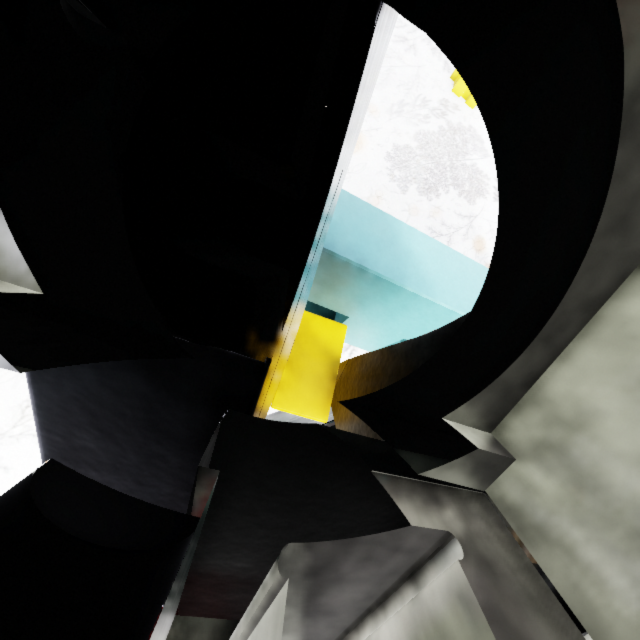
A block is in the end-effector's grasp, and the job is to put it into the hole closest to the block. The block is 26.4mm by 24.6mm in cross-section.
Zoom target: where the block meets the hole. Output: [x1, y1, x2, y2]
[230, 260, 430, 460]
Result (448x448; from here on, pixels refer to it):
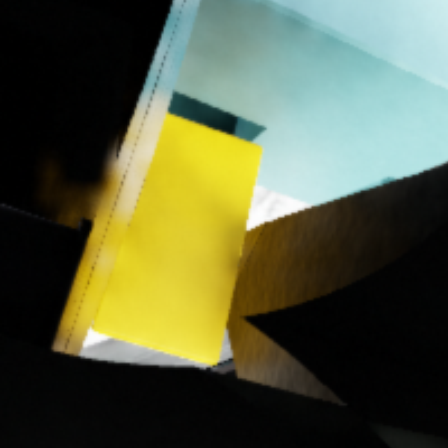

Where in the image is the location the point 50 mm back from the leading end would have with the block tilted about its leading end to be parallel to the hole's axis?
(150, 345)

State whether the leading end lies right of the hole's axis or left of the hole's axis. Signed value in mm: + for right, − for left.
2.1

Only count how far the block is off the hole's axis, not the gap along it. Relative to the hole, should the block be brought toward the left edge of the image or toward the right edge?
It should be brought toward the left edge.

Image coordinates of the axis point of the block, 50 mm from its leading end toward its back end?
(147, 344)

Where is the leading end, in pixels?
(202, 145)

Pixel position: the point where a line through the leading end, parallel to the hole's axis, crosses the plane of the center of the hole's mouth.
(205, 137)

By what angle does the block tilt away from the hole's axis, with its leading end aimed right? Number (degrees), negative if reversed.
1

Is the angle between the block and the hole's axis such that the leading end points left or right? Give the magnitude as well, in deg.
right, 1 deg

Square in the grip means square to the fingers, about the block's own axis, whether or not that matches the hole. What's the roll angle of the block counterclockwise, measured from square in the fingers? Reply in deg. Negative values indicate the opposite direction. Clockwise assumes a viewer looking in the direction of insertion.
1

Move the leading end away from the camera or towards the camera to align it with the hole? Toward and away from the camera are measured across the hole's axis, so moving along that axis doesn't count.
towards

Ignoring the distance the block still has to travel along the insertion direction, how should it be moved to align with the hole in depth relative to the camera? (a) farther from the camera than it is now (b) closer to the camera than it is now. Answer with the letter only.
b

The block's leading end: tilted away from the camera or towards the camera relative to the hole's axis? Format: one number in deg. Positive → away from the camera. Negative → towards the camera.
-2

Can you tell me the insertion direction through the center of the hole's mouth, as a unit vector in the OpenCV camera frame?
[0.23, -0.86, 0.46]

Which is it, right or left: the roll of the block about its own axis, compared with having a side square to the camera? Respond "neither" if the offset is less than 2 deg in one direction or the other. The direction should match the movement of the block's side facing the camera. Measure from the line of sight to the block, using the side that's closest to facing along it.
right

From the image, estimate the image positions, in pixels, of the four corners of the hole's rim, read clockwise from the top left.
(162, 86), (267, 128), (227, 161), (140, 128)

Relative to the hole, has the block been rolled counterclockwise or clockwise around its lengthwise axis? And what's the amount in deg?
counterclockwise, 4 deg

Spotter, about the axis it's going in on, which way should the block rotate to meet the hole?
Clockwise

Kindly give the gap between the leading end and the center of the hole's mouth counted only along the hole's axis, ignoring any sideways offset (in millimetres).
2.6 mm

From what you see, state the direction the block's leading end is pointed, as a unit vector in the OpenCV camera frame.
[0.25, -0.87, 0.43]

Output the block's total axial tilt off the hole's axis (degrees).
2 deg
